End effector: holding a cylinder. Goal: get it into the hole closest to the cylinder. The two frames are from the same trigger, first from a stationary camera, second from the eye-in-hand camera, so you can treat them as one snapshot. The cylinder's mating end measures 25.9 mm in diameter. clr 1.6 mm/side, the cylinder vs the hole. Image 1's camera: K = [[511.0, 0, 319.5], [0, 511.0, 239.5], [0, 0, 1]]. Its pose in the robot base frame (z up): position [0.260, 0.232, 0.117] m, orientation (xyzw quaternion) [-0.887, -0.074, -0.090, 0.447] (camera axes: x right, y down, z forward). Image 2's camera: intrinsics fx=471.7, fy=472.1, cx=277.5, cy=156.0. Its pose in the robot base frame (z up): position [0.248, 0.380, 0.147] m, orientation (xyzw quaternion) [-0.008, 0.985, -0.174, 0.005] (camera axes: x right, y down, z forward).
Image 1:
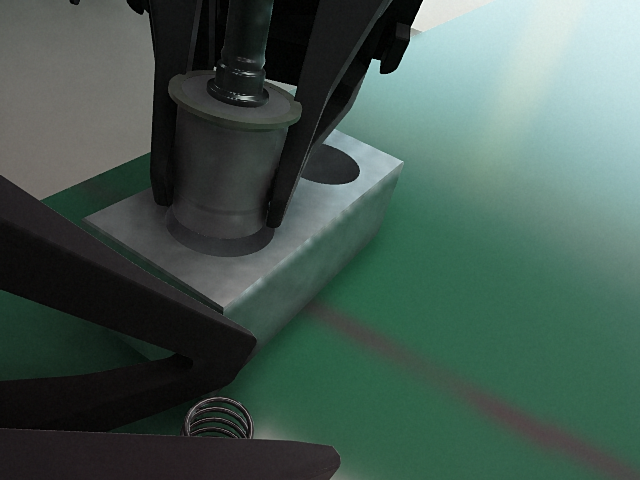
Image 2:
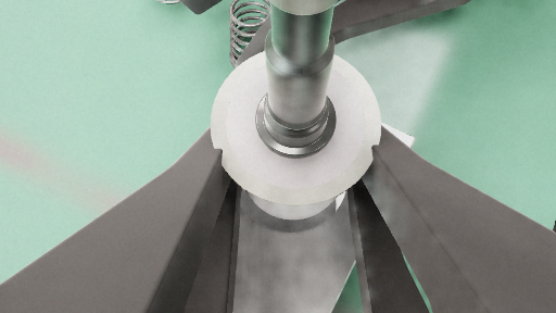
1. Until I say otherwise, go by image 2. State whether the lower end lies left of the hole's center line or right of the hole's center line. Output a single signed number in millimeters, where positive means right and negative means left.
0.7
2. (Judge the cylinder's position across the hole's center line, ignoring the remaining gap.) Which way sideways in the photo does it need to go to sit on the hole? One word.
left
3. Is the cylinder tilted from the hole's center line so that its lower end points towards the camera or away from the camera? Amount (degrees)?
away, 2°
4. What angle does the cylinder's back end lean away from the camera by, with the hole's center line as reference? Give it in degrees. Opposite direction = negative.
-2
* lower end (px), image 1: [219, 212]
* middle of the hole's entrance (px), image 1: [221, 221]
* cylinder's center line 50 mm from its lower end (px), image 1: [249, 16]
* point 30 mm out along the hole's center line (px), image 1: [235, 120]
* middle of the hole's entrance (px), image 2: [289, 174]
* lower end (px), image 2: [292, 170]
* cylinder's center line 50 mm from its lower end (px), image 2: [298, 75]
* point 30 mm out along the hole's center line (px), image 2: [291, 126]
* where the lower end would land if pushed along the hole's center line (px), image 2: [292, 174]
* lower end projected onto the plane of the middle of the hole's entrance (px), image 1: [218, 221]
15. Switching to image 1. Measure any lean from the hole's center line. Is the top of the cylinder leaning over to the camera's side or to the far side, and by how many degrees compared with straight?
To the far side, 2 degrees.
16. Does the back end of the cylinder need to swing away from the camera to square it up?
No
